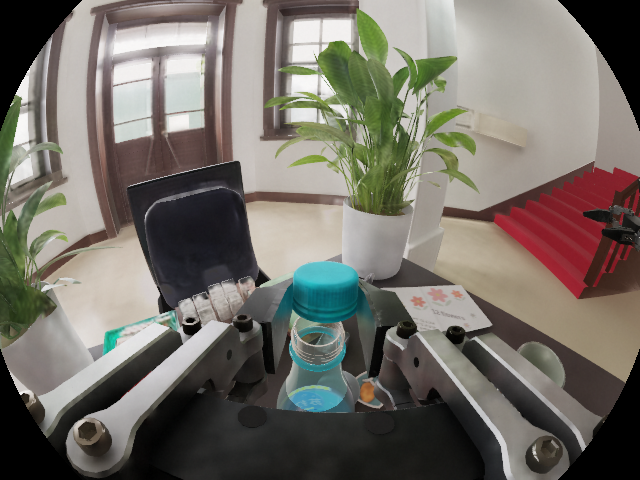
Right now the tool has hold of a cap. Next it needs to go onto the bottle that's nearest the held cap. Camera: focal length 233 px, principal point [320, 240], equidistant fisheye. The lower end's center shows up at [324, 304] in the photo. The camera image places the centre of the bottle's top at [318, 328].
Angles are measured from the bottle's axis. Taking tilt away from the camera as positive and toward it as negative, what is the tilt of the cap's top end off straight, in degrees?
+11°

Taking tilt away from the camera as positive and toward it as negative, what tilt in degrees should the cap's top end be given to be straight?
-11°

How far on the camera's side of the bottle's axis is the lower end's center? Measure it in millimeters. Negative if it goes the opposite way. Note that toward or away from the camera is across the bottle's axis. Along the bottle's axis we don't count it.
-9

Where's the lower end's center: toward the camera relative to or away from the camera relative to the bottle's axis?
Away
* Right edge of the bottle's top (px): [343, 329]
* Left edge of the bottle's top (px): [292, 326]
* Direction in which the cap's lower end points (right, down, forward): [-0.03, 0.96, 0.27]
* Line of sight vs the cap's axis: 58 degrees
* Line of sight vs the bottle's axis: 41 degrees
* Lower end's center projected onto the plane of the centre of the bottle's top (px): [324, 315]
